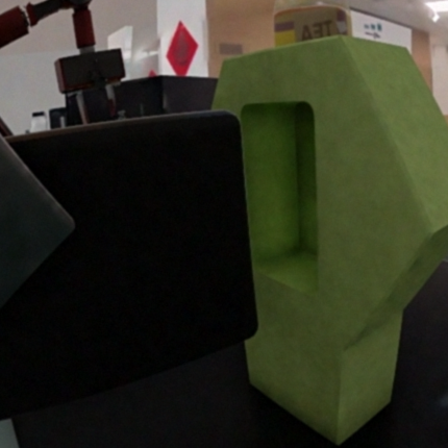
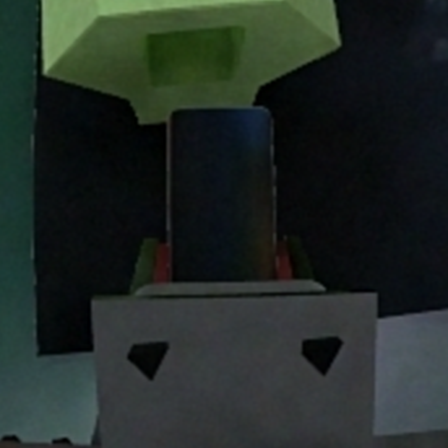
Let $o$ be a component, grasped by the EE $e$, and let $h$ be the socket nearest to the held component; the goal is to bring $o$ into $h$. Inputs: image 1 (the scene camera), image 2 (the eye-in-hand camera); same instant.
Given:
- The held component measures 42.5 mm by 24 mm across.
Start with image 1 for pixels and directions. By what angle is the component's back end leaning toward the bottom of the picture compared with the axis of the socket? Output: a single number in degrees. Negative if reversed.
-1
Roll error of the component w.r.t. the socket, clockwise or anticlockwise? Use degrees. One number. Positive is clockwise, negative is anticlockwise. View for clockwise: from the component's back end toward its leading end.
-1
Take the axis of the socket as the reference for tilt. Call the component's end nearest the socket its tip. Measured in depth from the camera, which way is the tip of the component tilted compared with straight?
Toward the camera
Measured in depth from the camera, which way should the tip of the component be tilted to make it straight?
Away from the camera
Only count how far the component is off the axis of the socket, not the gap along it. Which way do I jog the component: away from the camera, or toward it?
away
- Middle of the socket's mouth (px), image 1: [277, 197]
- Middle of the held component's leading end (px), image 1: [223, 220]
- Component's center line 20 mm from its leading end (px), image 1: [125, 243]
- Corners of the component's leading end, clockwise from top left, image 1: [190, 114], [245, 110], [264, 335], [210, 293]
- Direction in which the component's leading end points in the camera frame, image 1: [0.80, -0.18, 0.57]
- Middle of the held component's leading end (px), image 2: [218, 124]
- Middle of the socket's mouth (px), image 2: [192, 59]
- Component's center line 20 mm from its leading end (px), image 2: [220, 201]
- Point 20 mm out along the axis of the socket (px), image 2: [200, 133]
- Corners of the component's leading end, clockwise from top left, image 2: [168, 105], [270, 104], [257, 139], [177, 140]
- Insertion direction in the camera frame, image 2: [-0.11, -0.99, 0.12]
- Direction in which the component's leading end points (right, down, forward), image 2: [-0.02, -0.99, 0.12]
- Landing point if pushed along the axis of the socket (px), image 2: [211, 58]
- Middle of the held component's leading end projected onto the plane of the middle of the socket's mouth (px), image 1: [291, 201]
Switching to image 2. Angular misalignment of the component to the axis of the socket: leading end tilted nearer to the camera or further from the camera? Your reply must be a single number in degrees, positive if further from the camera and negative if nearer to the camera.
0
